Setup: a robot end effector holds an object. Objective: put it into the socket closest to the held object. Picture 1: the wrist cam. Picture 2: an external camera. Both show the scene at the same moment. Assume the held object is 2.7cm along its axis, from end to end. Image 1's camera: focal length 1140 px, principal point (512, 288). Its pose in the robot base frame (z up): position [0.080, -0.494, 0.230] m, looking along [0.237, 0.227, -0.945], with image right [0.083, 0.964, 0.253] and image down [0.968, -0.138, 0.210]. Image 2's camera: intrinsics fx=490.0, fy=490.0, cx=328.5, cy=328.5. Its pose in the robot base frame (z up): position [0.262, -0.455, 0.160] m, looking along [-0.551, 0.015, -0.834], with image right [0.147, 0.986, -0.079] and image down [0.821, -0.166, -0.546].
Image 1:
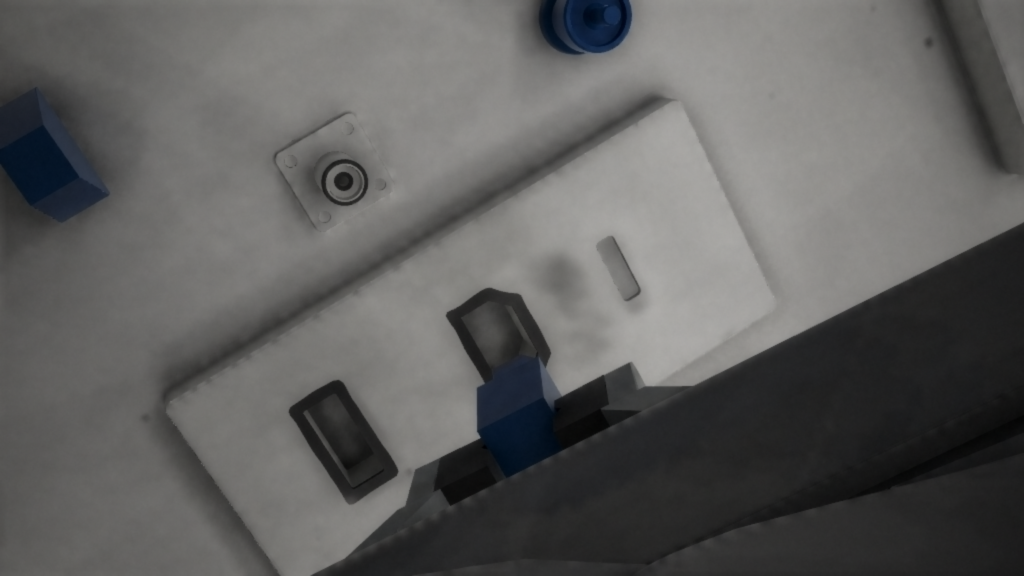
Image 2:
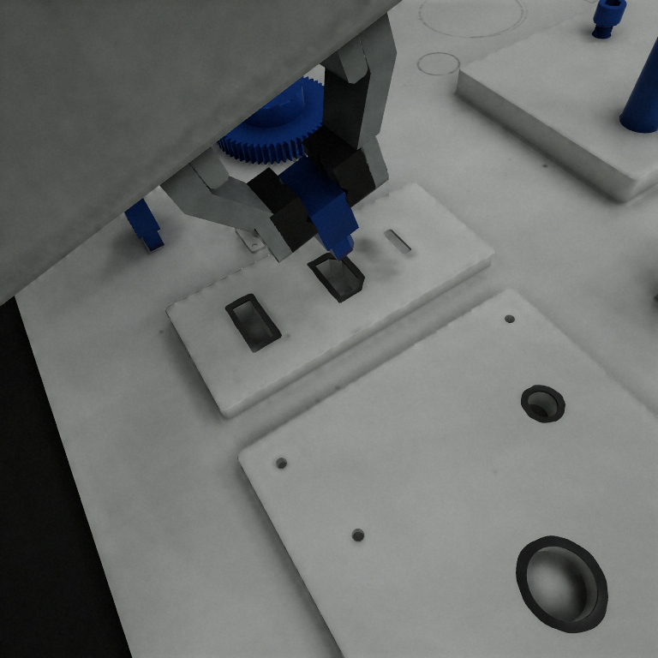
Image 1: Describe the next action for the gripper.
Tilt the object's back end 13° to the right and 6° toward the top of the picture, pivoting on its leading end. Shift the object 3.9 mm toward the top of the picture. Then guide it straight in.
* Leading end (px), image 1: (534, 396)
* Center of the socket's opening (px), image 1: (504, 343)
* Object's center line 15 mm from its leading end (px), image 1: (538, 433)
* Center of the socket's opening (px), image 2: (338, 274)
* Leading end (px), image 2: (334, 239)
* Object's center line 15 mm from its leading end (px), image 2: (320, 211)
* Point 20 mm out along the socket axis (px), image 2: (334, 237)
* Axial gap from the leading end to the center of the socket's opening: 23.1 mm
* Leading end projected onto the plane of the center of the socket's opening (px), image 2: (338, 282)
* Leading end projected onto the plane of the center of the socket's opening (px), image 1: (502, 362)
